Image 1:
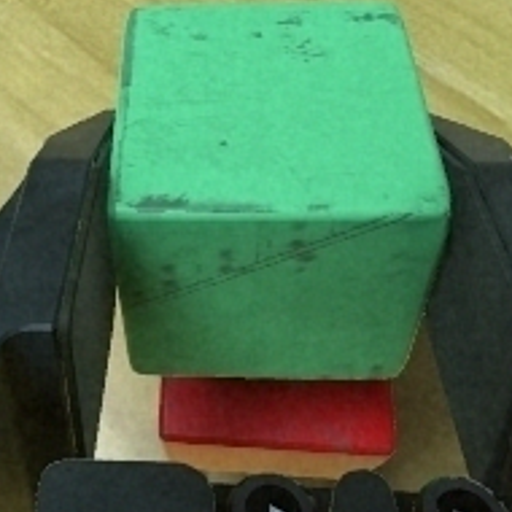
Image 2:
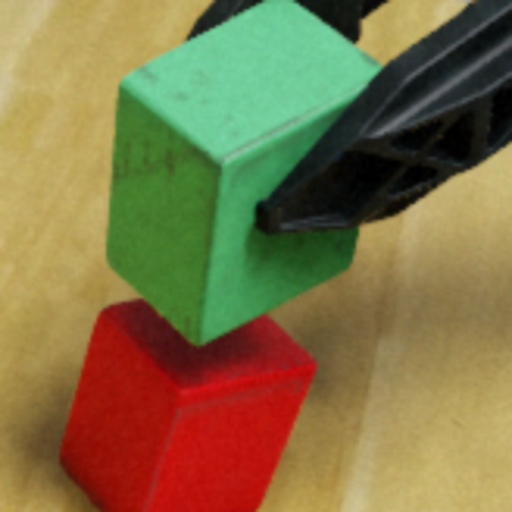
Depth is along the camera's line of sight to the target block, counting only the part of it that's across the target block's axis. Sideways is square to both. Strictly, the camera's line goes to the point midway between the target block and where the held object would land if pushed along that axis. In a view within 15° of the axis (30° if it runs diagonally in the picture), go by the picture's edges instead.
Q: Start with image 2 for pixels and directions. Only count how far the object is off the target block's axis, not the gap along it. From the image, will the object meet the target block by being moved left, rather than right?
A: No
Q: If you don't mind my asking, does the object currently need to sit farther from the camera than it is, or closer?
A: farther
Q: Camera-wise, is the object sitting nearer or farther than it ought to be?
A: nearer
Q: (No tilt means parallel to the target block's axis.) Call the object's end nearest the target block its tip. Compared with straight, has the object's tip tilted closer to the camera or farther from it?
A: Farther from the camera.
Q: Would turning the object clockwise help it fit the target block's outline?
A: Yes.
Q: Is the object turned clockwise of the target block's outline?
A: No.
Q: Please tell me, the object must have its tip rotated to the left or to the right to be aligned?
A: To the left.
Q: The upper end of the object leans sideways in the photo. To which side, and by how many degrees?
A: Left, 11°
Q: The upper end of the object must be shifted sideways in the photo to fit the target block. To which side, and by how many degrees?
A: Right, 11°
